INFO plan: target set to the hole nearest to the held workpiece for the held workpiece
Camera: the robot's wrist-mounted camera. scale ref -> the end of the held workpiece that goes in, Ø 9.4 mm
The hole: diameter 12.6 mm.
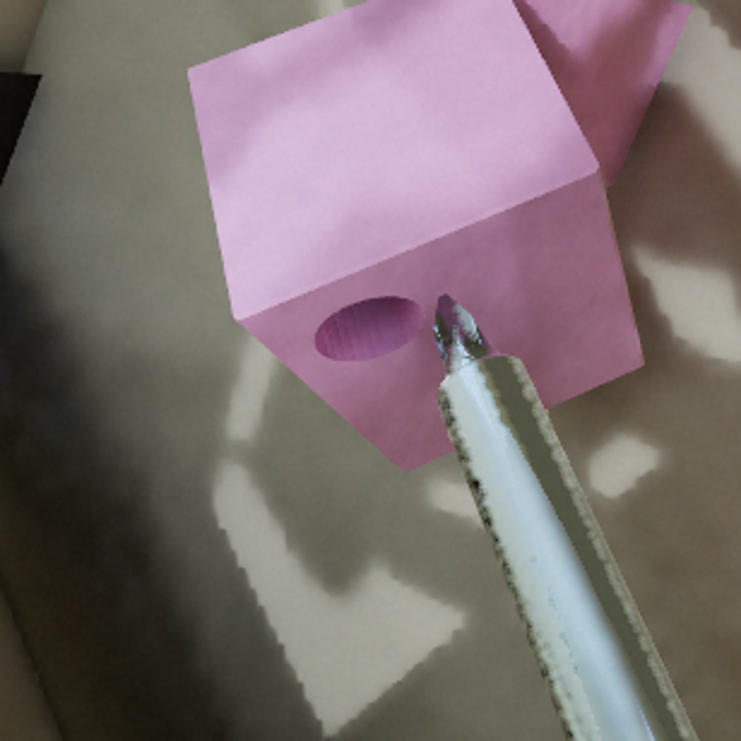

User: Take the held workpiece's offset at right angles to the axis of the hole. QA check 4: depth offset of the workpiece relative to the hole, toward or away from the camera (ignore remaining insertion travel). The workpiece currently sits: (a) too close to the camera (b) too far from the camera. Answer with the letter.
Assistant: a
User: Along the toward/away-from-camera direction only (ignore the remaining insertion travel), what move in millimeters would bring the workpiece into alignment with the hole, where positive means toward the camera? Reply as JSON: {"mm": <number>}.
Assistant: {"mm": -8.0}
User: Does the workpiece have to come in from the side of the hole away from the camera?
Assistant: No
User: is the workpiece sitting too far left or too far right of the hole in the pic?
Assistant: too far right
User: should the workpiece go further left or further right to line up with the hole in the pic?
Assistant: further left
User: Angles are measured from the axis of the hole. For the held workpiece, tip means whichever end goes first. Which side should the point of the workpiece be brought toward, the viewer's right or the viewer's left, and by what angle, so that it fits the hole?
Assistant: The viewer's right, 3°
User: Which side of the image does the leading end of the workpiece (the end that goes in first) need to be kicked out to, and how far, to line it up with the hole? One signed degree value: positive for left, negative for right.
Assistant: -3°
